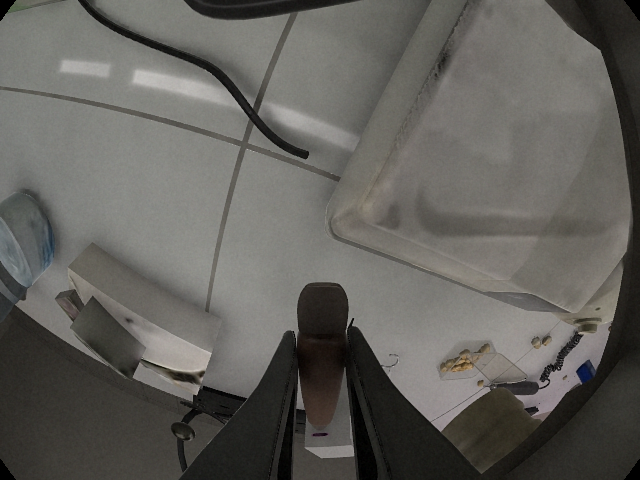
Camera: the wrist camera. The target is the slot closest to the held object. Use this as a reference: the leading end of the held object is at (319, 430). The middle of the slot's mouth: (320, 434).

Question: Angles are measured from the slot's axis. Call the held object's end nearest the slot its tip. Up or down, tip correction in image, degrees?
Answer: Down 6°
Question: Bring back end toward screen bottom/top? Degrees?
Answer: Toward screen top, 6°
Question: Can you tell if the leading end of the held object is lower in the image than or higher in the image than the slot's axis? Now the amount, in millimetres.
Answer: 2.8 mm higher
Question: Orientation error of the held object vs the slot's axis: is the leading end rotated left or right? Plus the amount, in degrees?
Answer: 17° left
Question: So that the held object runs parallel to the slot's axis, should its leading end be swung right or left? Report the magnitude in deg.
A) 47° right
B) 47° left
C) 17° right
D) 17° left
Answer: C
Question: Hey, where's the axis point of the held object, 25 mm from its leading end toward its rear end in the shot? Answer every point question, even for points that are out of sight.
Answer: (319, 424)
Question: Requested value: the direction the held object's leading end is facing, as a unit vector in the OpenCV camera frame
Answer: [-0.01, 0.78, 0.62]
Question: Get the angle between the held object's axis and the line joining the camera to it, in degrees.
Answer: 11
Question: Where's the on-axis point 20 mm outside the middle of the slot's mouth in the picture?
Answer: (313, 428)
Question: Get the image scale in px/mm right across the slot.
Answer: 1.1
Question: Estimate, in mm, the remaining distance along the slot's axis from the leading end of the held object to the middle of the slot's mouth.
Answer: 5.1 mm
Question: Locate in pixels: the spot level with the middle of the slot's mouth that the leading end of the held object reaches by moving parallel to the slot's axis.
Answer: (321, 431)
